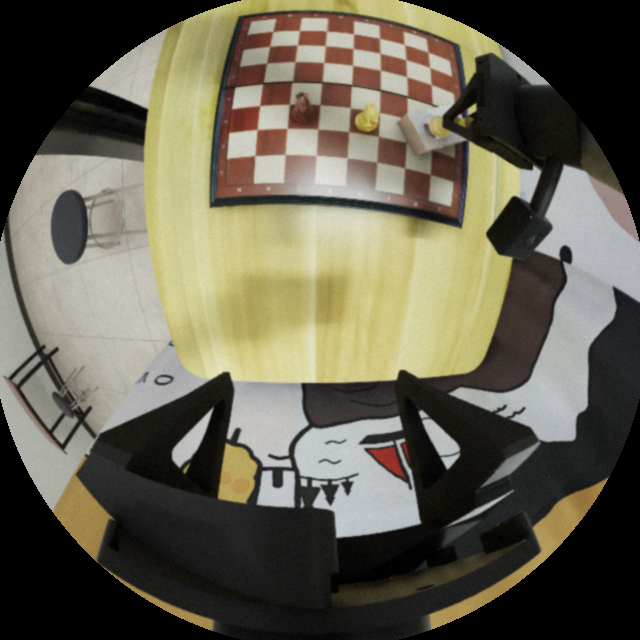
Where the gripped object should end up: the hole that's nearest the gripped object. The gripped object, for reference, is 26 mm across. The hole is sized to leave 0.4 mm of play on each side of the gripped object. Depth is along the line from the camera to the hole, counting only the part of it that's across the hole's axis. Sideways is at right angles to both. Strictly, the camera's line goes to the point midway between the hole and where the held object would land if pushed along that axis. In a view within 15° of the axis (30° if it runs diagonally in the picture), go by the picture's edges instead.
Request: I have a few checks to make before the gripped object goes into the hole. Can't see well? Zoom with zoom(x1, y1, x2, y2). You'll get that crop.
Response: zoom(380, 70, 480, 170)
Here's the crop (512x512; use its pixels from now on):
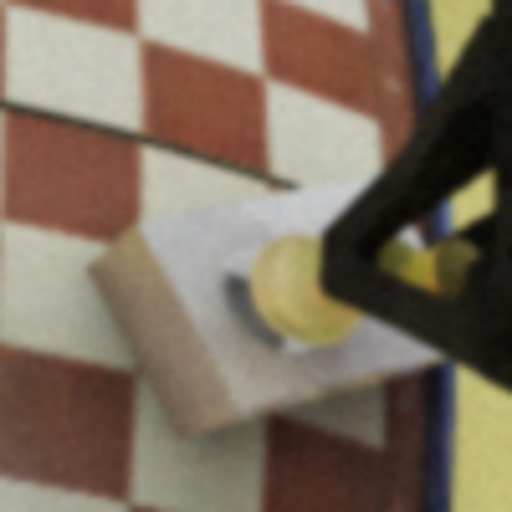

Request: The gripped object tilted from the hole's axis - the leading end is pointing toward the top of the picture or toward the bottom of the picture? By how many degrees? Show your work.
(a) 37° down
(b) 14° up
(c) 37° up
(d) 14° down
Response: Leading end at (294, 290)
50 mm back along its center line: (460, 277)
If it were straight, that would be at (423, 222)
The difference has a component of 67.2 px toward the bottom of the picture
At about 5.54 px/mm, that's 67.2 / 5.54 = 12.1 mm
Its tail end leans asin(12.1 / 50) = 14° that way, so its leading end points toward the top of the picture
=> b

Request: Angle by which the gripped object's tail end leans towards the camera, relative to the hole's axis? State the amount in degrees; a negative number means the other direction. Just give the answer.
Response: -1

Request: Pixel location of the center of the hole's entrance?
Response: (276, 298)

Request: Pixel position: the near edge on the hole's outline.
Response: (237, 320)

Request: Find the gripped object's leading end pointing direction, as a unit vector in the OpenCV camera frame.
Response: [-0.20, -0.59, 0.78]

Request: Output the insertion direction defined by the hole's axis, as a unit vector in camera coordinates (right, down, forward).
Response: [-0.03, -0.45, 0.89]

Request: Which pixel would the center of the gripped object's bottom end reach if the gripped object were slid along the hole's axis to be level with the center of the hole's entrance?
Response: (277, 299)

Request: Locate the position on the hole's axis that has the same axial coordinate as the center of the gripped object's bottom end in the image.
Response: (293, 288)
